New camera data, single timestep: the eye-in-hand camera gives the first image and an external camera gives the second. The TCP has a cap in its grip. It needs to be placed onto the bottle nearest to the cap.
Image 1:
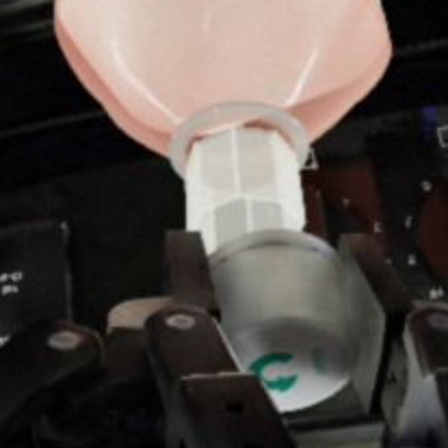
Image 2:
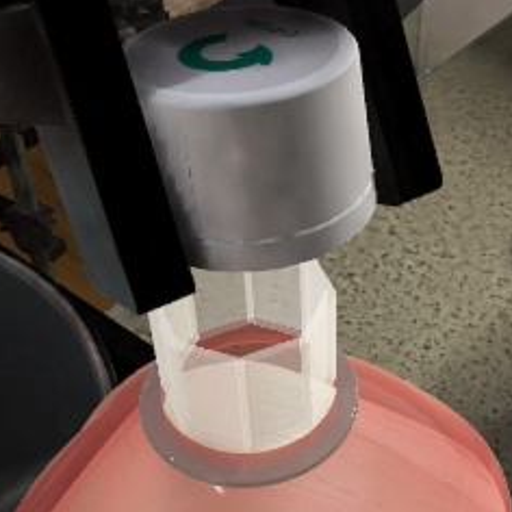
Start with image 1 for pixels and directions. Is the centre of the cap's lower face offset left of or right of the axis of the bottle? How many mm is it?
right, 4.3 mm

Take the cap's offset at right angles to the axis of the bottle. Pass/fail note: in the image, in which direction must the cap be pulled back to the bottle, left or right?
Left

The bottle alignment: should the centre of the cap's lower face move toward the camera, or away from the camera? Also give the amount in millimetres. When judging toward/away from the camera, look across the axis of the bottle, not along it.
away, 0.4 mm

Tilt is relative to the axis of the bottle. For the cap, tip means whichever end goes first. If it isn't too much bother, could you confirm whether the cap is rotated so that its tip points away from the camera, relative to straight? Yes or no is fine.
Yes

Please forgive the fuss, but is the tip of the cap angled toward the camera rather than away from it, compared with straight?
No

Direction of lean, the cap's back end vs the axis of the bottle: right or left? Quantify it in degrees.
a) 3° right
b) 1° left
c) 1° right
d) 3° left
a

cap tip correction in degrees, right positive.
3
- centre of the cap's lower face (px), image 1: (270, 281)
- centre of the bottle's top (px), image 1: (245, 230)
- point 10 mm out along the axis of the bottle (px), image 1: (248, 269)
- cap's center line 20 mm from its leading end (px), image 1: (282, 357)
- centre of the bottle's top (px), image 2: (240, 293)
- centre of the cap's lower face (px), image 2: (259, 206)
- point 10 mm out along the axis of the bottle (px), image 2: (237, 243)
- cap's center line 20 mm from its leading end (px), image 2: (237, 70)
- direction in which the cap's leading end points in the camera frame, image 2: [0.01, 0.83, 0.56]
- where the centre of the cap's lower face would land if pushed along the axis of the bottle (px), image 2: (262, 277)
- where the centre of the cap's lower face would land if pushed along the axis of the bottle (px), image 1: (264, 227)
